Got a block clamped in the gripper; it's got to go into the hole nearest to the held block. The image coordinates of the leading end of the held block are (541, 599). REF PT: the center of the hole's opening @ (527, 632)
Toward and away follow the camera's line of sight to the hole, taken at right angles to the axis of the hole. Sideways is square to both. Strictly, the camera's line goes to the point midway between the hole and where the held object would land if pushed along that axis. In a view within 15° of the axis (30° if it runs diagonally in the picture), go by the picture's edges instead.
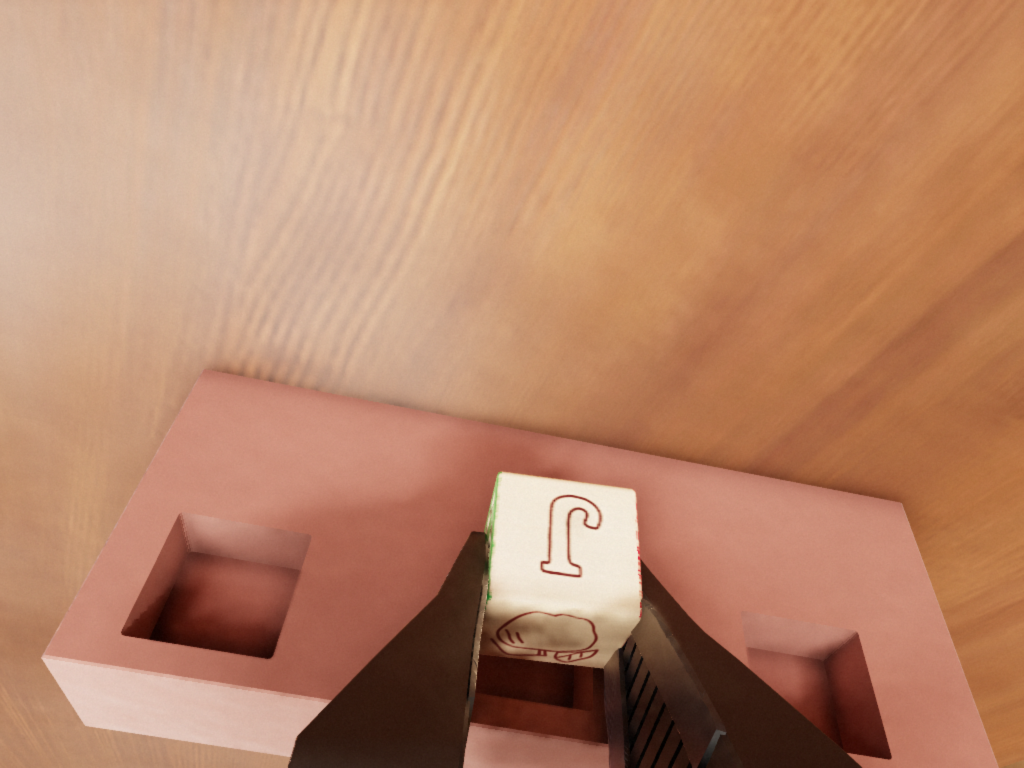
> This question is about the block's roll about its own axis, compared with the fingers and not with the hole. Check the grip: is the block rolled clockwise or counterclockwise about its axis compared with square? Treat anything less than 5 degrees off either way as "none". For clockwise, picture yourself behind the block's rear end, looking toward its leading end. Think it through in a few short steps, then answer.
Across its leading end, its midline runs from (477, 591) to (605, 607)
Square in the fingers, that would run from (477, 590) to (605, 608)
So it's rolled about 1° counterclockwise
=> none
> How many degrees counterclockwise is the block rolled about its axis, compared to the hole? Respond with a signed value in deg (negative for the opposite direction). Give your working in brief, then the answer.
Across its leading end, its midline runs from (477, 591) to (605, 607)
Matched to the hole, that would run from (477, 589) to (605, 609)
So it's rolled about 2° counterclockwise
=> 2
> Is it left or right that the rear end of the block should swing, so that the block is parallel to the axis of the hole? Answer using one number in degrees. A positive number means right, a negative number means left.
1
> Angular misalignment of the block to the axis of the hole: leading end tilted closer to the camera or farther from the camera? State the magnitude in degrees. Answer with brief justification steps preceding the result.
If it were straight, the block would be seen about 30° from end-on
It's seen about 26° from end-on
Its rear end leans 30 - 26 = 4° closer to the camera, so its leading end points farther from the camera
=> farther, 4 degrees
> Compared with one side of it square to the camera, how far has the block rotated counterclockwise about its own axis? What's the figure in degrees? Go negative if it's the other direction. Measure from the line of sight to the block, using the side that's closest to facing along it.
19
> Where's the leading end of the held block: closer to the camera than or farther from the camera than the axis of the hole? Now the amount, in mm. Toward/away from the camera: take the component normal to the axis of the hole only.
farther, 7.1 mm
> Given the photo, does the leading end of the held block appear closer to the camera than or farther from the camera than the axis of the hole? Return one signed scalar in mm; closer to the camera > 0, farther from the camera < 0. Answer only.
-7.1
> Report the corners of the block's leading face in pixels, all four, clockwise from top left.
(482, 534), (604, 550), (607, 671), (470, 655)
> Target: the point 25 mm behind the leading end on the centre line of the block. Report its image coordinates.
(563, 548)
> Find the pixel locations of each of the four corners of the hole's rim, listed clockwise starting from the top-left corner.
(468, 562), (593, 584), (593, 711), (450, 688)
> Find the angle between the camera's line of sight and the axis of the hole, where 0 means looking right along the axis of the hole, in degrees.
28 degrees
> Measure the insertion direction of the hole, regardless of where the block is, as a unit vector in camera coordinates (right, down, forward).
[-0.19, 0.69, 0.70]
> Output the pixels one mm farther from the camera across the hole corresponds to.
4.0
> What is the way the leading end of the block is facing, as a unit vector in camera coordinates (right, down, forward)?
[-0.14, 0.64, 0.75]
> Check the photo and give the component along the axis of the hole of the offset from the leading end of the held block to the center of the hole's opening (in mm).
3.8 mm
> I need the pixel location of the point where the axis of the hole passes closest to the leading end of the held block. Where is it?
(530, 625)
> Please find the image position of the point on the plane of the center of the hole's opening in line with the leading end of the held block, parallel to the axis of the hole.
(538, 607)
